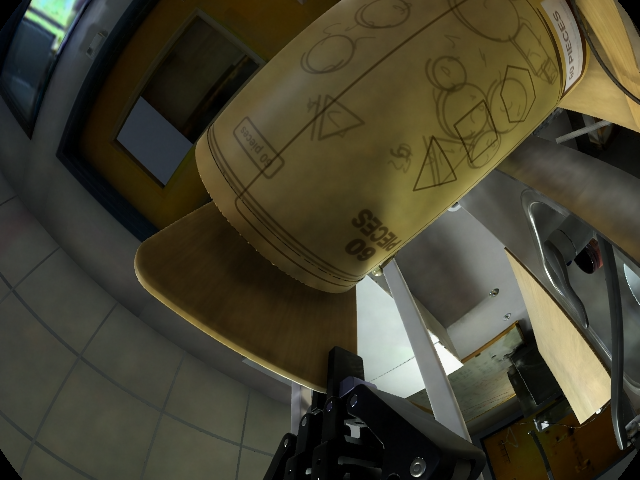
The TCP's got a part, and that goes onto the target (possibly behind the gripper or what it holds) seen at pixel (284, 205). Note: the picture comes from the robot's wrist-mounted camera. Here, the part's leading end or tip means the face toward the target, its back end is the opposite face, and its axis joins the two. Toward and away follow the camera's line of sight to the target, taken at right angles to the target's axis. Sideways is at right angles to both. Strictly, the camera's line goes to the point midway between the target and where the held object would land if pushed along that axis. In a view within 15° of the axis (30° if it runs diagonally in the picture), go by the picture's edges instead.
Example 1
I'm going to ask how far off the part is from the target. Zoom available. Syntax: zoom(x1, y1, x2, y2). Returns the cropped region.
zoom(60, 70, 450, 460)
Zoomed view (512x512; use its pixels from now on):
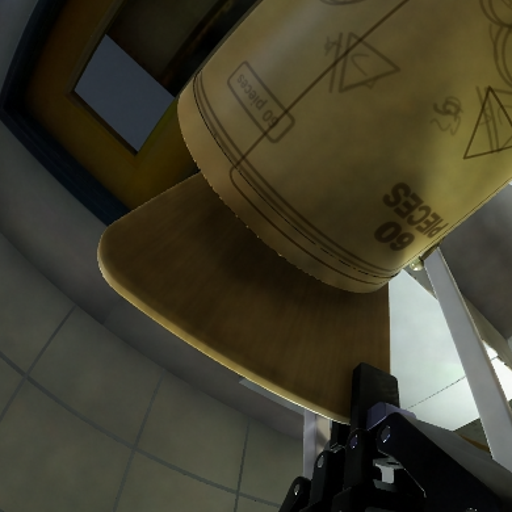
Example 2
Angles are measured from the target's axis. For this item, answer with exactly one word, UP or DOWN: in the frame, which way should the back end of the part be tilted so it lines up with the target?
UP
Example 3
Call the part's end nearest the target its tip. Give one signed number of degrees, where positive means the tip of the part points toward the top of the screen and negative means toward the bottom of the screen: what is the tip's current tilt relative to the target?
13
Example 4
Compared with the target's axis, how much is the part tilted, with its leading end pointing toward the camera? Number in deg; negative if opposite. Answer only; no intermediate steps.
+1
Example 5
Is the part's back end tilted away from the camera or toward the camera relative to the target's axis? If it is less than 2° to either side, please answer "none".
none
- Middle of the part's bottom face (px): [297, 227]
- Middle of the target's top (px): [294, 177]
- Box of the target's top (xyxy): [176, 84, 385, 293]
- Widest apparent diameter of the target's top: 277 px
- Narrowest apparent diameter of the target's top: 104 px
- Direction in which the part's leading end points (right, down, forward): [0.54, -0.76, -0.37]
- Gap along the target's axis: 21.2 mm
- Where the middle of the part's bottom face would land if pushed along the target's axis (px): [319, 207]
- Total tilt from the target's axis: 13°
